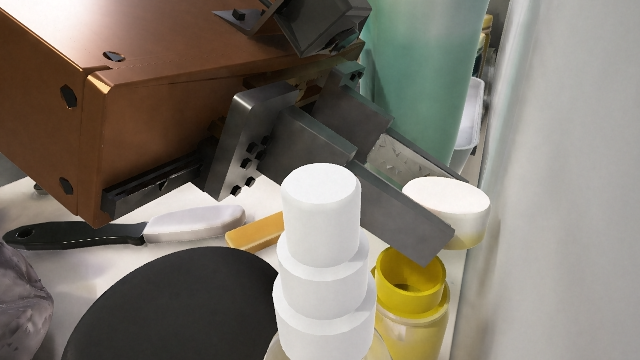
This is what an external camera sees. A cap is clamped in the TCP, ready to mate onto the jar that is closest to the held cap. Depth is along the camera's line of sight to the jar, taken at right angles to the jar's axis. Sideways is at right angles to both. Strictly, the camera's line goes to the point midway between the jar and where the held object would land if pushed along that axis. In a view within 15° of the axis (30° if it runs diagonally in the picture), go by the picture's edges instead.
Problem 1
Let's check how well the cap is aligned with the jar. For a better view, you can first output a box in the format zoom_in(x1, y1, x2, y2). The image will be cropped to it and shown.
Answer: zoom_in(330, 160, 510, 340)
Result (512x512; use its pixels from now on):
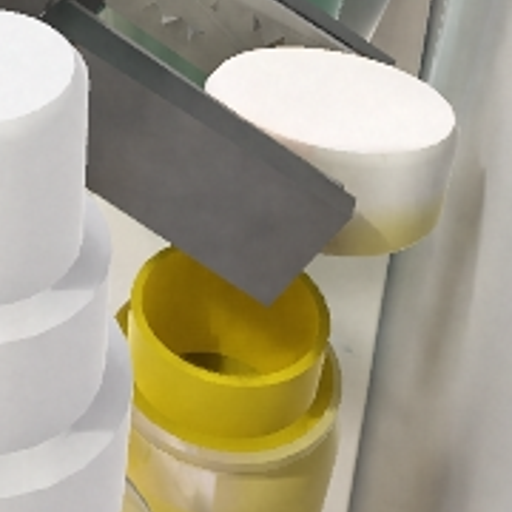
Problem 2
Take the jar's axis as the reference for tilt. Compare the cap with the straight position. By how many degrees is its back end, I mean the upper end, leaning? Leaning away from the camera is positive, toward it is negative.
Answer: +10°
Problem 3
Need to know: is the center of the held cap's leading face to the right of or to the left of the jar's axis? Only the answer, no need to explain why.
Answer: right
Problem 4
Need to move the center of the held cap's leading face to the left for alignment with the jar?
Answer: yes
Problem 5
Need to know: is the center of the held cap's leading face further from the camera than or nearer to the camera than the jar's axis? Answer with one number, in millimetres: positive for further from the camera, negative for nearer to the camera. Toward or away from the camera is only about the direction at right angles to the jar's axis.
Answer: +11.2
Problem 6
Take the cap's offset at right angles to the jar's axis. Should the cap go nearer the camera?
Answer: Yes
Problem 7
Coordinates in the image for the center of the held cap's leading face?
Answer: [311, 189]
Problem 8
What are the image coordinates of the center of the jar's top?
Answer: [229, 305]
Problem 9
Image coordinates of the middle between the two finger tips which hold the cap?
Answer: [332, 166]
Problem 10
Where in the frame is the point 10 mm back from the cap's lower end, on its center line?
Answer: [325, 122]
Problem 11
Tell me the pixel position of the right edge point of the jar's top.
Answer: [331, 330]
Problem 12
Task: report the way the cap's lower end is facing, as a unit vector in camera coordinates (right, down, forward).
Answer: [-0.04, 0.91, 0.42]
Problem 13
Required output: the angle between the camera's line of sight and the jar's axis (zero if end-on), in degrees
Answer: 44°
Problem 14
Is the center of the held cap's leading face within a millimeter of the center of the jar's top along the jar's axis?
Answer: no
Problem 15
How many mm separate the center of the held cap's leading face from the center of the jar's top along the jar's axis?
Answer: 13.2 mm
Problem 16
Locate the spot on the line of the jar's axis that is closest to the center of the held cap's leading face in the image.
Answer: [240, 233]
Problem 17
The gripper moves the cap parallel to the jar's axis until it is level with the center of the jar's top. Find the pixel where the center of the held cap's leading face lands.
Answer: [296, 261]
